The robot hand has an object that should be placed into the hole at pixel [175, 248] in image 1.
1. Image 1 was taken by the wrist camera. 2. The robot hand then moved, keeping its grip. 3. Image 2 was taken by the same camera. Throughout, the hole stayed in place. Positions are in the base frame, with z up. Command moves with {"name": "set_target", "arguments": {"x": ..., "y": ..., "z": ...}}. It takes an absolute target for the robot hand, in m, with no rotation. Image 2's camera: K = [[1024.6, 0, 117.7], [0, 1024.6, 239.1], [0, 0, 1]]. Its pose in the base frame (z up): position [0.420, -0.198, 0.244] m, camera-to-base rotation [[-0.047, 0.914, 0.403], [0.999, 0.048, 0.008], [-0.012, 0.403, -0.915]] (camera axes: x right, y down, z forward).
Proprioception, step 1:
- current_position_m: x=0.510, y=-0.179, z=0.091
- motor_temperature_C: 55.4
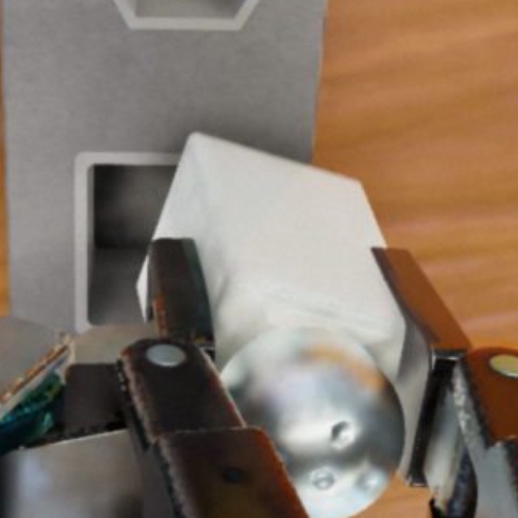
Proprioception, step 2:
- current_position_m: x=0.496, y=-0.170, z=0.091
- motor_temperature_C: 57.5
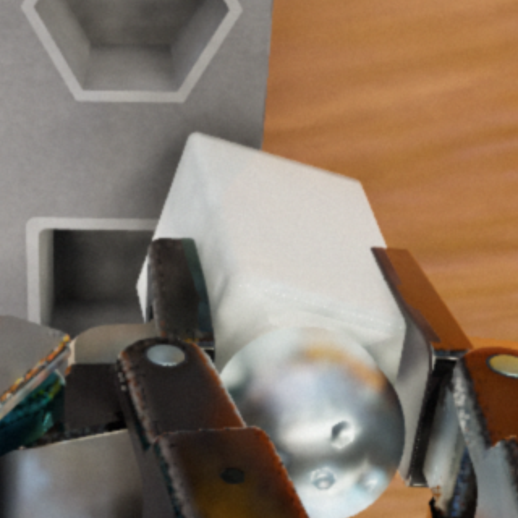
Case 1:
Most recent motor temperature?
57.5 C

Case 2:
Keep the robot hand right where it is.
{"name": "set_target", "arguments": {"x": 0.496, "y": -0.170, "z": 0.091}}
